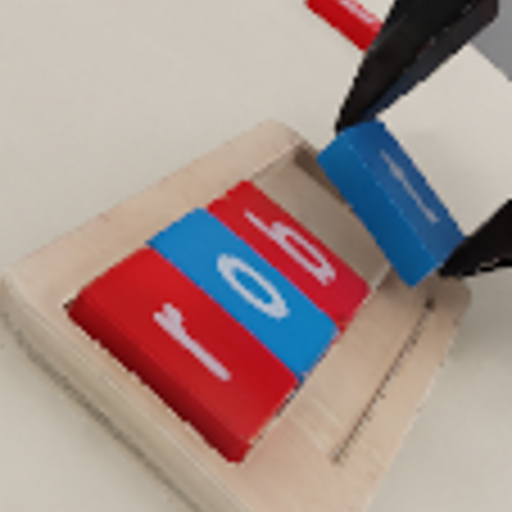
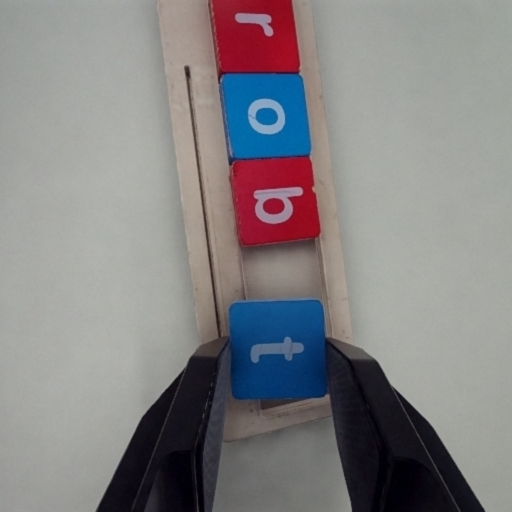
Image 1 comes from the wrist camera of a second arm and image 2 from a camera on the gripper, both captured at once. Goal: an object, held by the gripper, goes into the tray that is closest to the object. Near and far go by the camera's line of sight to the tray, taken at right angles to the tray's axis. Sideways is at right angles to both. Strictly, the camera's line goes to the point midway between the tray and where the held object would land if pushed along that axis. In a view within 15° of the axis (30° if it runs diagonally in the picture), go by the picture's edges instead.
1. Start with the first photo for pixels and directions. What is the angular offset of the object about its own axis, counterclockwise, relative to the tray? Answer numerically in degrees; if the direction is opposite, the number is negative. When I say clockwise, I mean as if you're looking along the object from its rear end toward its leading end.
-5
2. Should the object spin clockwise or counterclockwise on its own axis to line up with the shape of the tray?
counterclockwise
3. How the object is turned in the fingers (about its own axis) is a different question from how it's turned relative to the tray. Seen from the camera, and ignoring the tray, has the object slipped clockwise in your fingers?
No
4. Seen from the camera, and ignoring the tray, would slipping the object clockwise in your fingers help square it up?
Yes
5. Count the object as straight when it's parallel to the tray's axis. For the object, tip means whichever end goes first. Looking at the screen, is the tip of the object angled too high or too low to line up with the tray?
Too high
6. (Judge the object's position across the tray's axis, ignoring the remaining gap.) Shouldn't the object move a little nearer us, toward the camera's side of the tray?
Yes
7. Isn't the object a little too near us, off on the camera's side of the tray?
No
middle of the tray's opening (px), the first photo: [329, 215]
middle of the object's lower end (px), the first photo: [381, 212]
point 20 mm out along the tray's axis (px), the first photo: [372, 142]
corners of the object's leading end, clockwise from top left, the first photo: [312, 157], [353, 141], [442, 264], [408, 291]
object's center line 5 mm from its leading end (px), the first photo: [395, 198]
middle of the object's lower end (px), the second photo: [276, 343]
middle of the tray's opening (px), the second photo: [291, 323]
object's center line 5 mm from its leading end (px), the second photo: [277, 346]
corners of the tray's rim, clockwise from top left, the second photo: [239, 244], [319, 234], [340, 398], [261, 418]
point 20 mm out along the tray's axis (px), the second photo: [310, 336]
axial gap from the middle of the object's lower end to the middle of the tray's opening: 0.78 cm
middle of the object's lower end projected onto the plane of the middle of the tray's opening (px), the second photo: [271, 337]
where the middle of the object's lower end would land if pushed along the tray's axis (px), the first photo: [363, 240]
